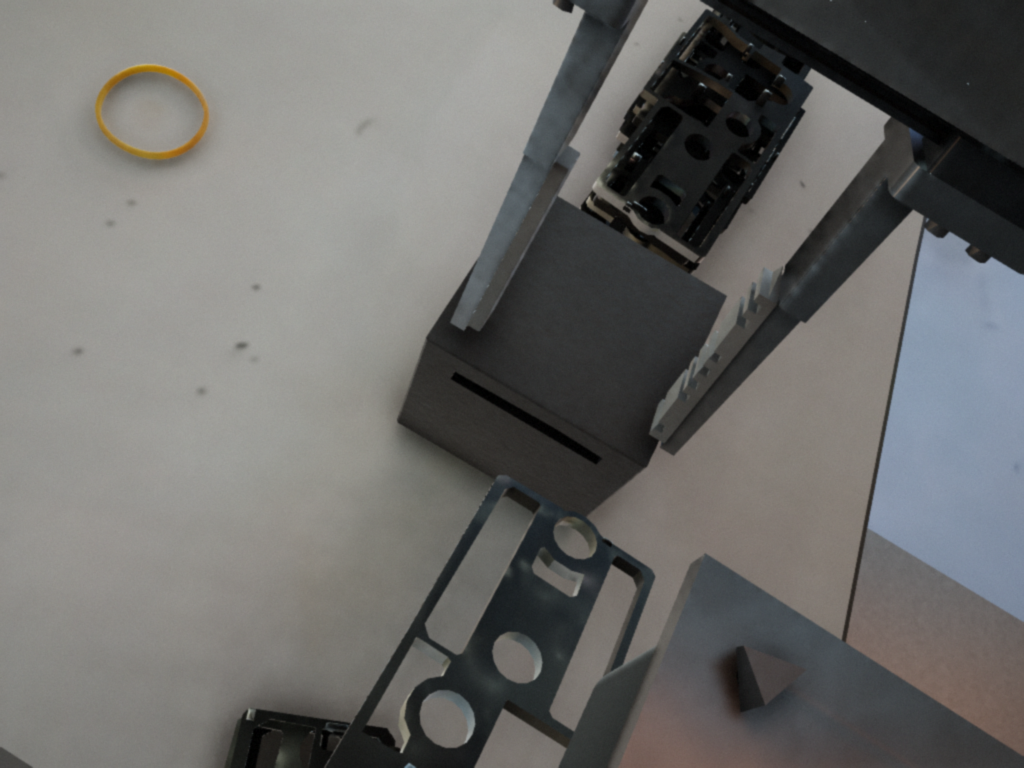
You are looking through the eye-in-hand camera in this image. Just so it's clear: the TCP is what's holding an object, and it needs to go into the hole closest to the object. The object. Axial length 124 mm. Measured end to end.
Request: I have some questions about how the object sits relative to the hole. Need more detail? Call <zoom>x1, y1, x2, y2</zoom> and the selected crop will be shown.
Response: <zoom>390, 238, 920, 768</zoom>
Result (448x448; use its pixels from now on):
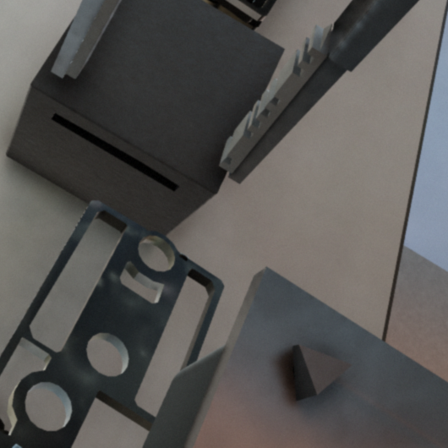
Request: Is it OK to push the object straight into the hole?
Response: No. Swing the object's rear end 19.2 deg farther from the camera, pivoting on its leading end. Move the object 20.5 mm left and 10.8 mm farther from the camera. Then push it straight in.
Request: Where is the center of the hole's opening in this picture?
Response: (115, 151)
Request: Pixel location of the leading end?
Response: (159, 237)
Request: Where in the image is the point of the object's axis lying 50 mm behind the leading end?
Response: (78, 406)
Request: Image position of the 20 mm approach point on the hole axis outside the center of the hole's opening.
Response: (81, 211)
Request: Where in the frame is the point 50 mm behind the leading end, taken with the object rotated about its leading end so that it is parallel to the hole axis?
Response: (64, 427)
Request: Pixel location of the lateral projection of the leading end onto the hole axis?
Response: (81, 212)
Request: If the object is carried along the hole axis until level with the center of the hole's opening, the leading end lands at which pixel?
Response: (191, 172)
